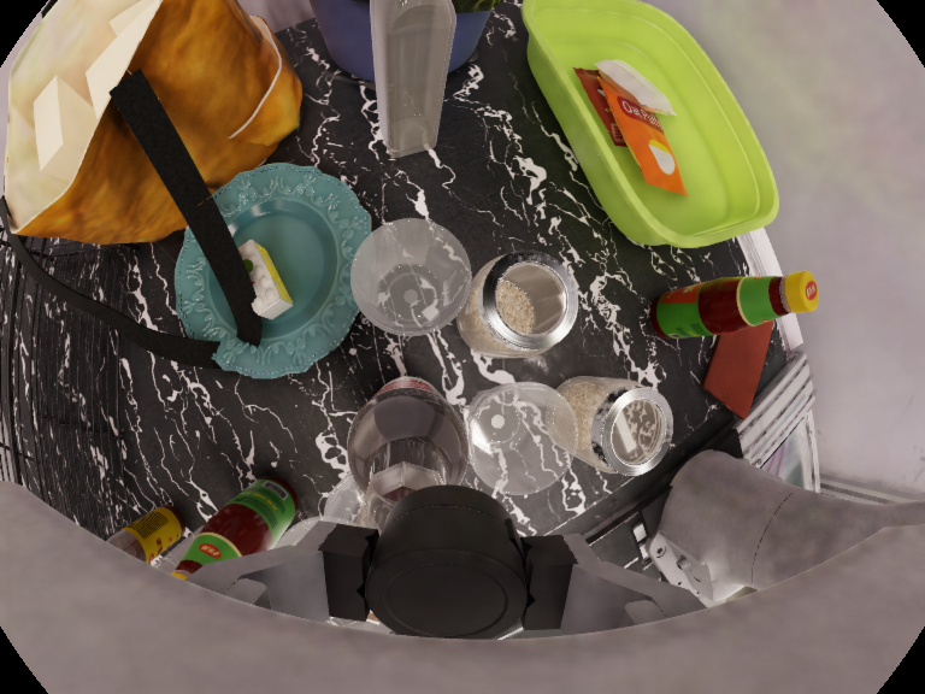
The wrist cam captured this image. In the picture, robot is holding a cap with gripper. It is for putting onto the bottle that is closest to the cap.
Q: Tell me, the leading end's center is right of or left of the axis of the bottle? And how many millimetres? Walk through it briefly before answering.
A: Leading end at [449, 537], bottle at [407, 530]
Gap along the axis ≈ 7.1 mm
Pushed straight on, it lands at [446, 525]
Its miss has a component of 39.6 px right
Scale that way ≈ 3.71 px/mm
Offset = 39.6 / 3.71 = 10.7 mm
Answer: right, 10.7 mm

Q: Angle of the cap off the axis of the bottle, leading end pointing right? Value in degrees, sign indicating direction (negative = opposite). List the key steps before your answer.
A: Leading end at [449, 537]
20 mm back along its center line: [446, 594]
If it were straight, that would be at [460, 579]
The difference has a component of 15.5 px left
At about 4.85 px/mm, that's 15.5 / 4.85 = 3.2 mm
Its tail end leans asin(3.2 / 20) = 9° that way, so its leading end points right
Answer: 9

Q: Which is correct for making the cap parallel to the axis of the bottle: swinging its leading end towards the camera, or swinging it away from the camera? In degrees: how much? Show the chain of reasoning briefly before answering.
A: Leading end at [449, 537]
20 mm back along its center line: [446, 594]
If it were straight, that would be at [460, 579]
The difference has a component of 15.7 px away from the camera
At about 3.71 px/mm, that's 15.7 / 3.71 = 4.2 mm
Its tail end leans asin(4.2 / 20) = 12° that way, so its leading end points towards the camera
Answer: away, 12°

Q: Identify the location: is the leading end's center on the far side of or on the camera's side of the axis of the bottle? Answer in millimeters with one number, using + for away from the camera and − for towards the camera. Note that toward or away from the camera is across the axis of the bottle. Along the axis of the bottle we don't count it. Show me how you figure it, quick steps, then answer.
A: Leading end at [449, 537], bottle at [407, 530]
Gap along the axis ≈ 7.1 mm
Pushed straight on, it lands at [446, 525]
Its miss has a component of 1.3 px towards the camera
Scale that way ≈ 3.23 px/mm
Offset = 1.3 / 3.23 = 0.4 mm
Answer: -0.4

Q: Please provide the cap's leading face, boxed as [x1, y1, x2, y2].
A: [384, 483, 515, 580]

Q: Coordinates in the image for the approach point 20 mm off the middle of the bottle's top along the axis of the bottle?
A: [407, 568]

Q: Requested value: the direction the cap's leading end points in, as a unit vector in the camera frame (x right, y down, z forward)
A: [0.01, -0.19, 0.98]
